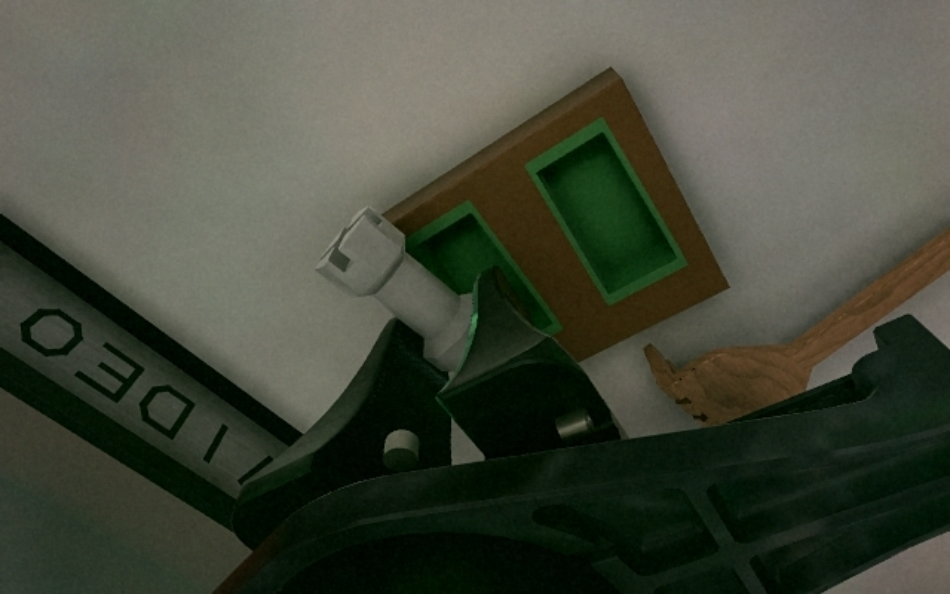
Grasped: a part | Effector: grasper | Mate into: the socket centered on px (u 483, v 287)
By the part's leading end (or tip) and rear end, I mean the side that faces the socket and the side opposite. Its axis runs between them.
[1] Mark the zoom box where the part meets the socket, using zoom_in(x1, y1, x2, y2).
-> zoom_in(170, 0, 660, 490)
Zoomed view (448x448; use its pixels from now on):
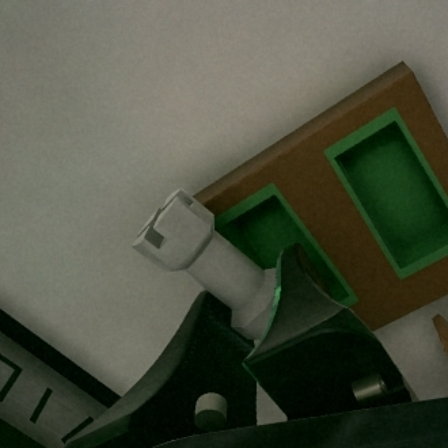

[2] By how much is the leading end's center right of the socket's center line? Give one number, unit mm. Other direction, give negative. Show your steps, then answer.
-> Leading end at [221, 248], socket at [286, 263]
Gap along the axis ≈ 12.5 mm
Pushed straight in, it lands at [225, 230]
Its miss has a component of 64.4 px left
Scale that way ≈ 2.99 px/mm
Offset = 64.4 / 2.99 = 21.5 mm
So: -21.5

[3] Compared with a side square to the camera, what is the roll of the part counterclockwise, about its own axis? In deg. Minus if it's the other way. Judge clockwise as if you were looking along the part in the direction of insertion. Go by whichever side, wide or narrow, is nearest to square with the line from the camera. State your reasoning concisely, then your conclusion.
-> Across its leading end, its midline runs from [163, 201] to [273, 290]
Square to the camera, that would run from [148, 232] to [291, 263]
So it's rolled about 30° clockwise
So: -30

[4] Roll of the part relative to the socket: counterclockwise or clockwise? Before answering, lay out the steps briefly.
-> Across its leading end, its midline runs from [163, 201] to [273, 290]
Matched to the socket, that would run from [175, 191] to [262, 299]
So it's rolled about 13° counterclockwise
So: Counterclockwise

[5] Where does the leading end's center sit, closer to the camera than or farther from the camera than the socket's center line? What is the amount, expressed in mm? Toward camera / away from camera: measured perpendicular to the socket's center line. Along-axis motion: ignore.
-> 9.5 mm closer

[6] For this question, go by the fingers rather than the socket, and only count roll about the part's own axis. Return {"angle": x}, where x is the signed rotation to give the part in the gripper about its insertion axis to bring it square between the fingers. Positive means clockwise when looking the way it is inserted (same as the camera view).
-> {"angle": 15}

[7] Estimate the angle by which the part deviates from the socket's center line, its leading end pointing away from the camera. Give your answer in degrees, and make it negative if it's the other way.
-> -1

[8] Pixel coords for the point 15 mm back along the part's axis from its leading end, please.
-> [215, 272]

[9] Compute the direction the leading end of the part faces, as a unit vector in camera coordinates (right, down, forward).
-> [0.01, -0.51, 0.86]

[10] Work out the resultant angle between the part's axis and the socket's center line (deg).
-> 1
